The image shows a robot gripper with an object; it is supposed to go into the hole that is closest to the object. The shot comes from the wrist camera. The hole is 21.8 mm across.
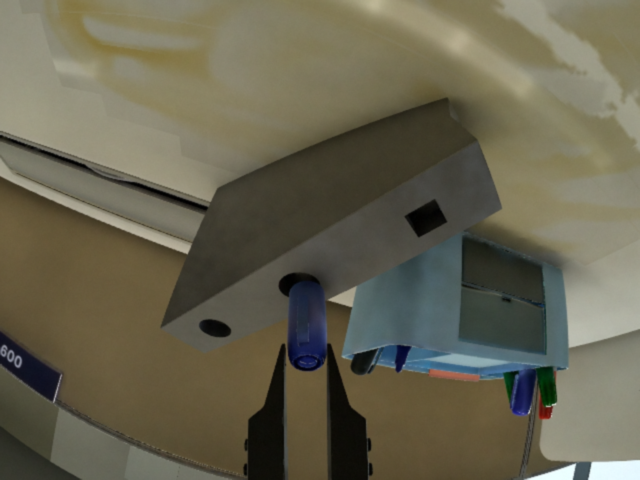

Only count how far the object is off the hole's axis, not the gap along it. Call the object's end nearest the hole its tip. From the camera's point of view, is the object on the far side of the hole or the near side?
The far side

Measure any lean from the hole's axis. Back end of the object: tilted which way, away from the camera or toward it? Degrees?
Toward the camera, 10°

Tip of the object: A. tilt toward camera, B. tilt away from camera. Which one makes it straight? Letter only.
A

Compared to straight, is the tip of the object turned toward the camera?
No

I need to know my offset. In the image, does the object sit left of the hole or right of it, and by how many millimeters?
Right of it, 4.0 mm
